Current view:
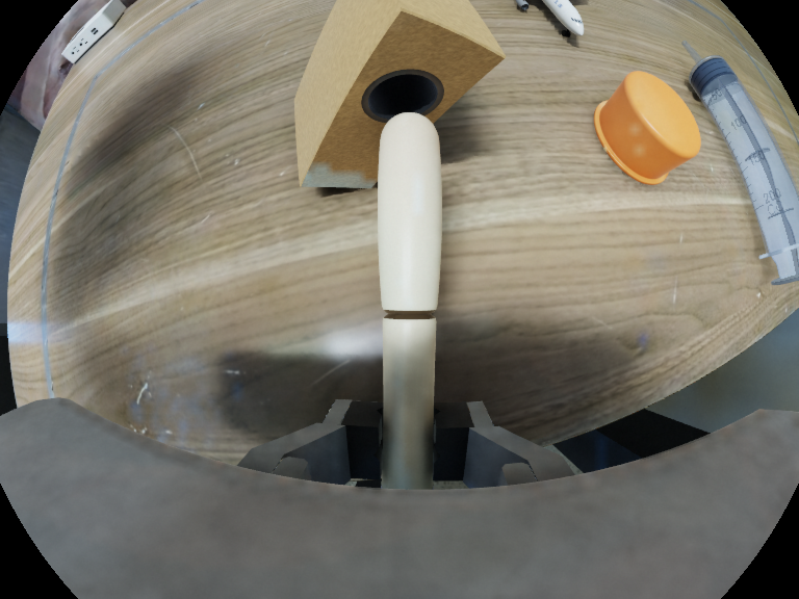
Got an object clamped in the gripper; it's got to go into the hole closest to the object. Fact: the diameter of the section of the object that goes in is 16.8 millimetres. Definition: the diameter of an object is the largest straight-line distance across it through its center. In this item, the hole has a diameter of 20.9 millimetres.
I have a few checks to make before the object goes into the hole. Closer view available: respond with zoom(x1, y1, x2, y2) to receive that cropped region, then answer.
zoom(240, 0, 630, 390)
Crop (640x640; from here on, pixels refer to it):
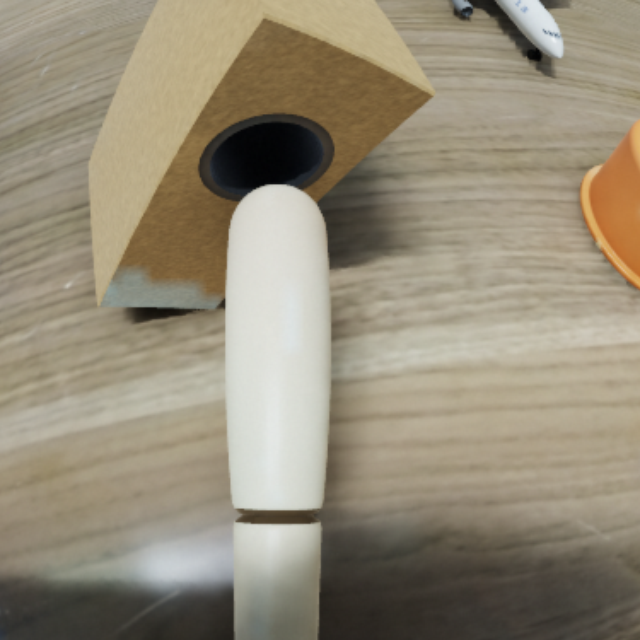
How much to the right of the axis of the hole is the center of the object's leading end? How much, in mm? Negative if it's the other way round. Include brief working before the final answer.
Leading end at (277, 192), hole at (267, 161)
Gap along the axis ≈ 7.6 mm
Pushed straight in, it lands at (268, 162)
Its miss has a component of 1.2 px to the right
Scale that way ≈ 5.51 px/mm
Offset = 1.2 / 5.51 = 0.2 mm
=> 0.2
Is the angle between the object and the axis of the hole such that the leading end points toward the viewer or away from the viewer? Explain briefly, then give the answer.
If it were straight, the object would be seen about 52° from end-on
It's seen about 56° from end-on
Its tail end leans 56 - 52 = 4° away from the viewer, so its leading end points toward the viewer
=> Toward
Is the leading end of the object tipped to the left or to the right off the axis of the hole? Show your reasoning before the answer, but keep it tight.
Leading end at (277, 192)
50 mm back along its center line: (277, 478)
If it were straight, that would be at (346, 470)
The difference has a component of 70.3 px to the left
At about 6.66 px/mm, that's 70.3 / 6.66 = 10.6 mm
Its tail end leans asin(10.6 / 50) = 12° that way, so its leading end points to the right
=> Right
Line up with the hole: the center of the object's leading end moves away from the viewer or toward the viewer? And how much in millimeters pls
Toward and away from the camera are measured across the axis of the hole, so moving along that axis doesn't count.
Toward, 0.3 mm
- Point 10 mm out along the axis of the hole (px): (278, 201)
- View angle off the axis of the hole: 49°
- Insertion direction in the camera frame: [-0.19, -0.98, 0.08]
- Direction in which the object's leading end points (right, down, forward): [0.01, -1.00, -0.01]
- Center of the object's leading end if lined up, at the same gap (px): (275, 191)
